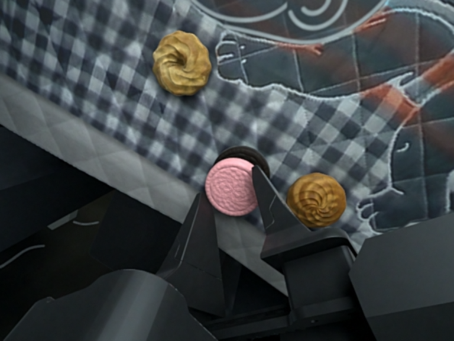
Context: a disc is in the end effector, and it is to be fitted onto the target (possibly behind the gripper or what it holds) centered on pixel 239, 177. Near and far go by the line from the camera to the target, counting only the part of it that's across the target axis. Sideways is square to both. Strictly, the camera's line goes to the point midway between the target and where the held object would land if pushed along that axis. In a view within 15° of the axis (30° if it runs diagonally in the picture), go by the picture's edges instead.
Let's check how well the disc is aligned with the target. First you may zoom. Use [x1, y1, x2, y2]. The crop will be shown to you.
[200, 140, 310, 250]
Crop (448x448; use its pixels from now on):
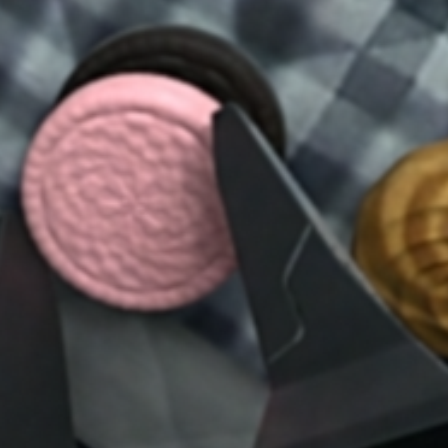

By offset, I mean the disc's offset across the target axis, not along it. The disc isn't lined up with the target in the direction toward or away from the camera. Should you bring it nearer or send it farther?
Nearer

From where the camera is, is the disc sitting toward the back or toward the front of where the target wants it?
back

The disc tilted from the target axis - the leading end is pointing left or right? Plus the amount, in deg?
Right, 1°

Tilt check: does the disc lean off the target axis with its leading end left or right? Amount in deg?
Right, 1°

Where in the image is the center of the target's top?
[162, 153]

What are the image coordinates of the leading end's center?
[146, 183]

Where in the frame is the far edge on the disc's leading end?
[102, 272]

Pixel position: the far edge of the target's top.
[114, 250]

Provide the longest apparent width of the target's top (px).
238 px

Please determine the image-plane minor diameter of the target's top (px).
220 px

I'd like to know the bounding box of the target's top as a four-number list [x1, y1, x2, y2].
[46, 36, 281, 262]

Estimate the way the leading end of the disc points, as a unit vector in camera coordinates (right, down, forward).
[0.24, -0.32, 0.92]

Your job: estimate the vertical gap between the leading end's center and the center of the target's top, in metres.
0.0022 m

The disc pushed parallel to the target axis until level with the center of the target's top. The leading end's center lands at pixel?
[148, 179]

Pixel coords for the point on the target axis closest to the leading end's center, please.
[160, 157]
